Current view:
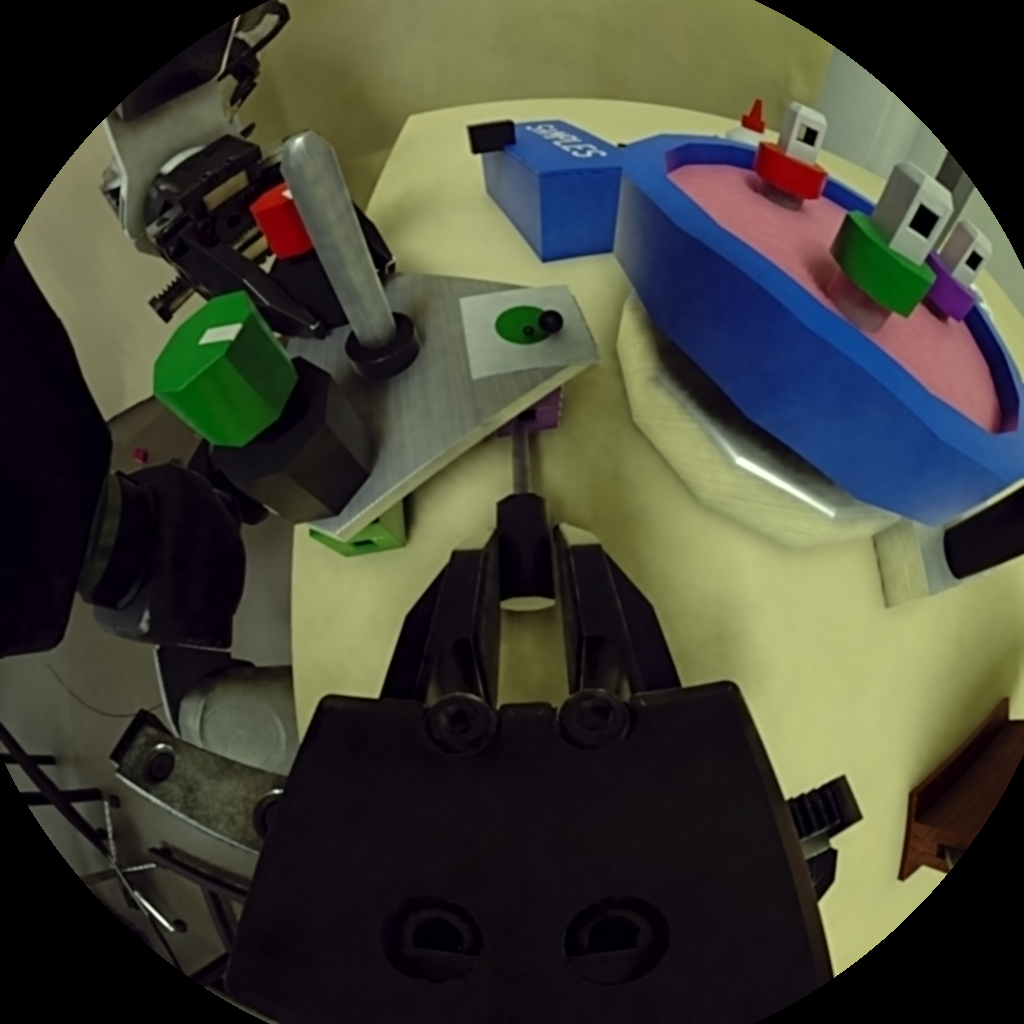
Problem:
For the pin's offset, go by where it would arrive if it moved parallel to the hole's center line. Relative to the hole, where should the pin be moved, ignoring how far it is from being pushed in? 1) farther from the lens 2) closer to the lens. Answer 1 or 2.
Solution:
1

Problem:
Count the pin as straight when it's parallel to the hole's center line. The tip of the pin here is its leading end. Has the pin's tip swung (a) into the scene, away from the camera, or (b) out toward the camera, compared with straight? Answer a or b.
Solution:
a

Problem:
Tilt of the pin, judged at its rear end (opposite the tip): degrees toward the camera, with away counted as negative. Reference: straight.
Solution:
7°

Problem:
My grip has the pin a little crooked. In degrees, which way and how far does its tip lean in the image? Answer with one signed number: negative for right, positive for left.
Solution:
-7°

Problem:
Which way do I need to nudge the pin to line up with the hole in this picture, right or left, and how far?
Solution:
Right, 3.2 mm

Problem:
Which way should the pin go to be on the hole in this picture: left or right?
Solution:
right

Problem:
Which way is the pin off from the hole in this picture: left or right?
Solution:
left
